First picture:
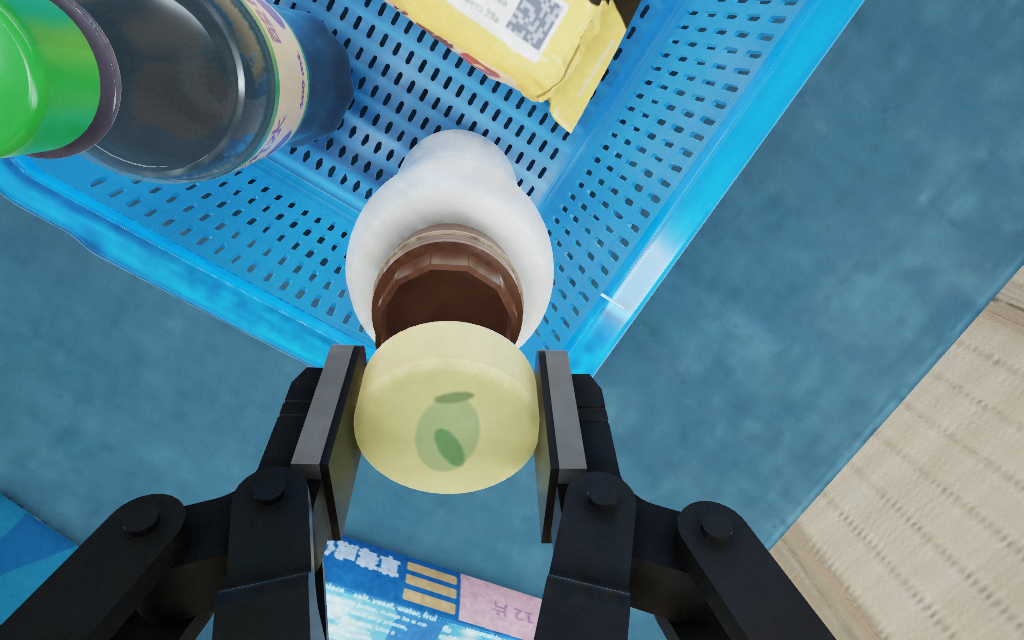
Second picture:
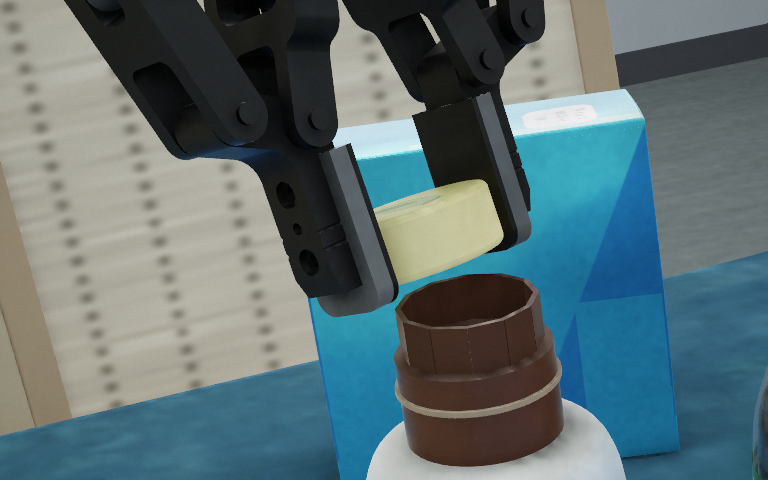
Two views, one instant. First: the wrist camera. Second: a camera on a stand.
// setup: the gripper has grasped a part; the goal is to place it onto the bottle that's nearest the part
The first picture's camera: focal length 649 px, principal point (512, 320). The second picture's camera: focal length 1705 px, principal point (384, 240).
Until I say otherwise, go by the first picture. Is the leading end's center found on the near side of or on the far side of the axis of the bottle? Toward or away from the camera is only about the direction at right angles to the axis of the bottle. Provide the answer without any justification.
far side
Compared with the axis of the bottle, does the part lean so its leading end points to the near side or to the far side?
near side
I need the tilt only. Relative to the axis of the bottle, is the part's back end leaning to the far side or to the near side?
far side
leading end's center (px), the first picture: (450, 387)
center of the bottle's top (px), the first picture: (446, 332)
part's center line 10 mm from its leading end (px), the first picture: (448, 418)
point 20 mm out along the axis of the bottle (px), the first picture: (443, 367)
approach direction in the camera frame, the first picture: [-0.07, -0.34, 0.94]
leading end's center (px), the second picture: (425, 265)
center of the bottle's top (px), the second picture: (466, 300)
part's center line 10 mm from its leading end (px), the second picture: (412, 225)
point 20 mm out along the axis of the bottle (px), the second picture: (454, 220)
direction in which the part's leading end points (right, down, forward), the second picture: [0.32, 0.94, 0.11]
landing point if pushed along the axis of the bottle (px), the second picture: (430, 294)
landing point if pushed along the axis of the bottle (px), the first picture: (451, 374)
